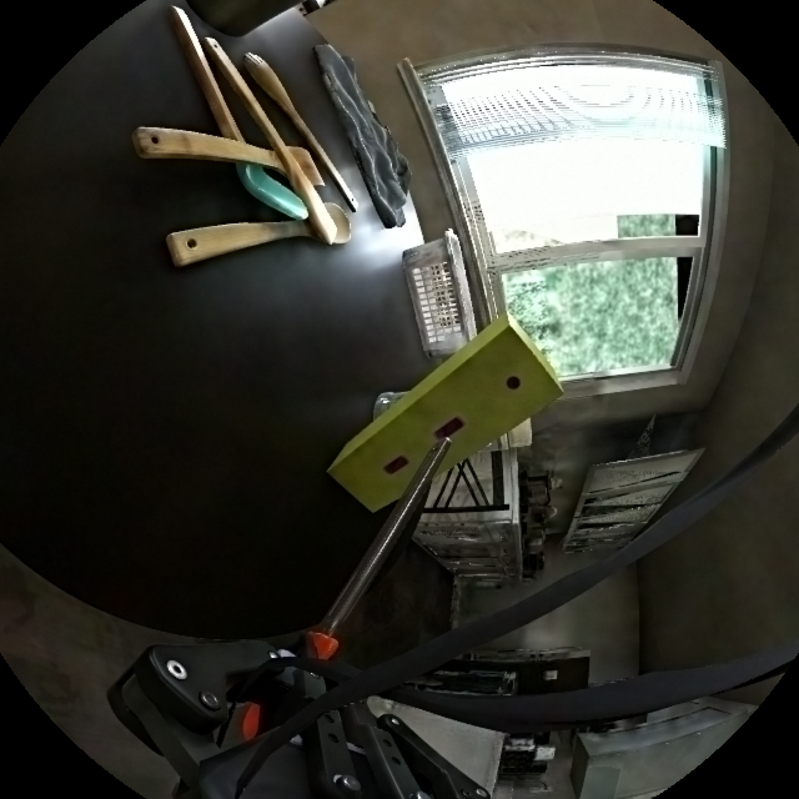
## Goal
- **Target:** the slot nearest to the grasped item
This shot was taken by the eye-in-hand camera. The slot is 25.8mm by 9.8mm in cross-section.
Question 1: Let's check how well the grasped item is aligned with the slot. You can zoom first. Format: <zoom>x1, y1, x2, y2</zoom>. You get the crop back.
<zoom>370, 370, 500, 500</zoom>
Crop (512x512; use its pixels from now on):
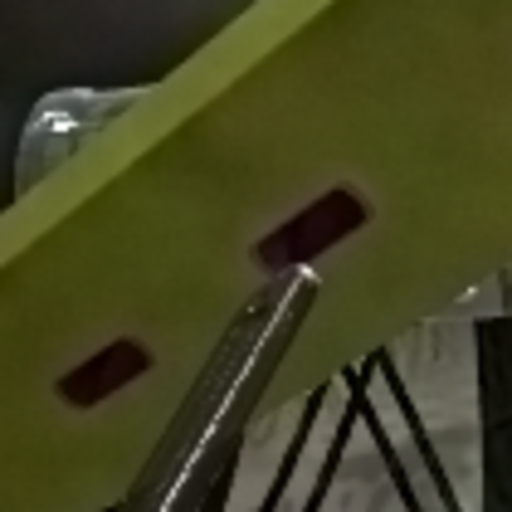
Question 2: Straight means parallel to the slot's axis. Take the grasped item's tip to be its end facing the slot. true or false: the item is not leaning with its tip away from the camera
true
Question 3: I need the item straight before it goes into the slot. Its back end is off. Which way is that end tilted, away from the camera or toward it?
Away from the camera.
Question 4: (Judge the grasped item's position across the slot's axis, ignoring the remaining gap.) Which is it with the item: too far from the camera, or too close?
Too far from the camera, 7.0 mm.
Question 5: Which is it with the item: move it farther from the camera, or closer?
Move it closer to the camera, 7.0 mm.
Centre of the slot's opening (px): [310, 232]
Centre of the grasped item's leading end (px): [288, 281]
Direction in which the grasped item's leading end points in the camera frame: [0.43, -0.48, 0.76]
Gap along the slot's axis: 9.3 mm
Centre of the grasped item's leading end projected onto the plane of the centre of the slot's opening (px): [295, 257]
